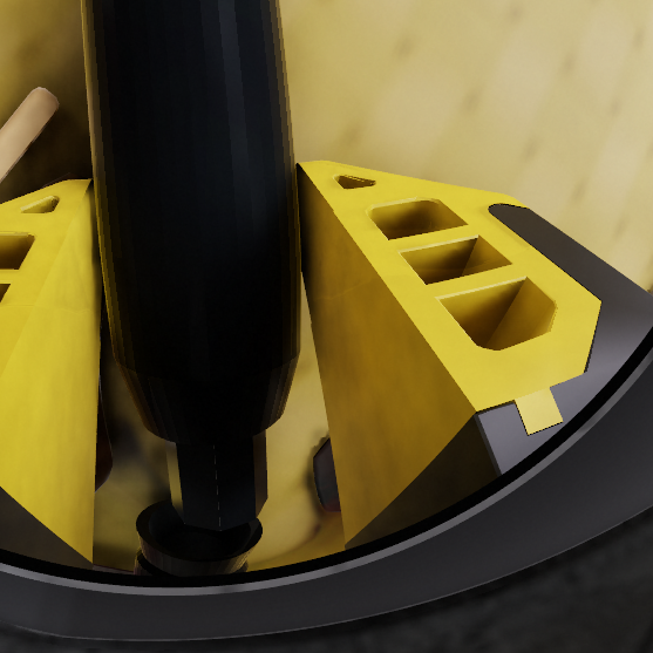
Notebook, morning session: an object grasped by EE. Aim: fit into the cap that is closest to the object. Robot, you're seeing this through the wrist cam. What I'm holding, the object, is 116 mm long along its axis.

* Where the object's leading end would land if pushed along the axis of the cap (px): (213, 534)
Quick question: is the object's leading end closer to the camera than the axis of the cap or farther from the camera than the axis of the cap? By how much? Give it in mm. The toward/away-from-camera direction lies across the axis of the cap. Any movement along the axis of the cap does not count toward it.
2 mm closer
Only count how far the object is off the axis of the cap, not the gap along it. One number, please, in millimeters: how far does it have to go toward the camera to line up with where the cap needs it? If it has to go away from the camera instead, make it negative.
-2 mm
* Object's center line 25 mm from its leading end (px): (214, 405)
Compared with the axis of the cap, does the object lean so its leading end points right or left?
Right
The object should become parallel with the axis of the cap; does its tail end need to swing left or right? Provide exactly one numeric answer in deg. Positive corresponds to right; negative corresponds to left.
11
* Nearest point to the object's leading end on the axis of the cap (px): (206, 496)
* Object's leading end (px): (220, 502)
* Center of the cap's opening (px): (199, 527)
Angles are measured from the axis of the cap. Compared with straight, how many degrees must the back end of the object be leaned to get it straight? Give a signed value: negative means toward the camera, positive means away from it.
+3°
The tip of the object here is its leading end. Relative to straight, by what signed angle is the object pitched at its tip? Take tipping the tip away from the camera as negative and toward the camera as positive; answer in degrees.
-3°
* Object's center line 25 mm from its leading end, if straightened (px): (239, 403)
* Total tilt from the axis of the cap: 11°
